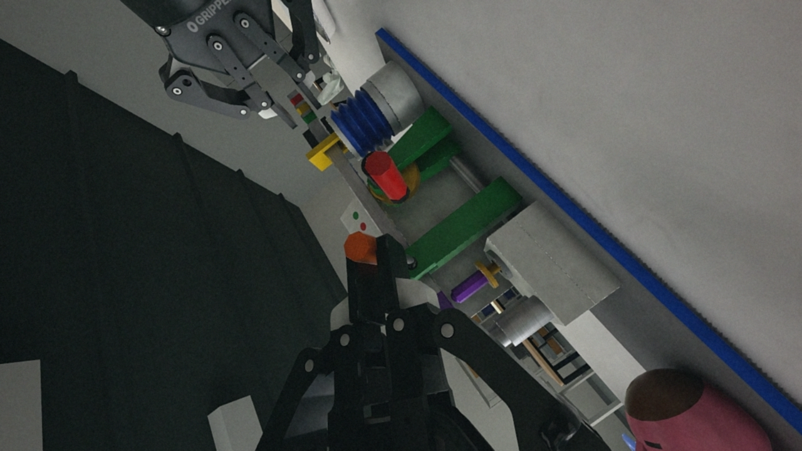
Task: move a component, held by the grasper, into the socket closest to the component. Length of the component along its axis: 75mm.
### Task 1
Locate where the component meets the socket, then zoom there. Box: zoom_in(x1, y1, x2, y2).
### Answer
zoom_in(390, 190, 490, 290)
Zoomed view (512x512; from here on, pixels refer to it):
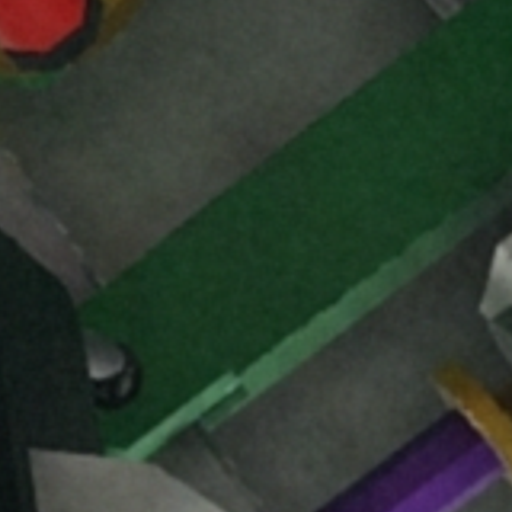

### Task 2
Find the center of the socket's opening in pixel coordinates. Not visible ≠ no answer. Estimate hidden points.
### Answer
(108, 375)

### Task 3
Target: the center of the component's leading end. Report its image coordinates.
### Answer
(114, 359)

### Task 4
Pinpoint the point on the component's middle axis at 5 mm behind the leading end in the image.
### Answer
(101, 356)

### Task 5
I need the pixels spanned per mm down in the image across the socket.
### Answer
6.6

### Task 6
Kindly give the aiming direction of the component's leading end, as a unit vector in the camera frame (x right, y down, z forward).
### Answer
[0.38, 0.20, 0.90]

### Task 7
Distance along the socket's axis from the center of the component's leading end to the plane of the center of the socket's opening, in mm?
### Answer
Unclear when looking along the axis: probably 0 to 22 mm. A side view would settle it.

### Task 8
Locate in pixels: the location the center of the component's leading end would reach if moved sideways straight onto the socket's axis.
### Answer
(83, 361)

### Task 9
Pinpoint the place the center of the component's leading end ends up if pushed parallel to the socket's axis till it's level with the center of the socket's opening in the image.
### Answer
(137, 374)

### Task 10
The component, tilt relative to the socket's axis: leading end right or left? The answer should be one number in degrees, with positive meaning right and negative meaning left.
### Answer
9

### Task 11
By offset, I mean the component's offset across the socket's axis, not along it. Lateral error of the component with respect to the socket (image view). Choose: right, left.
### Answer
Right
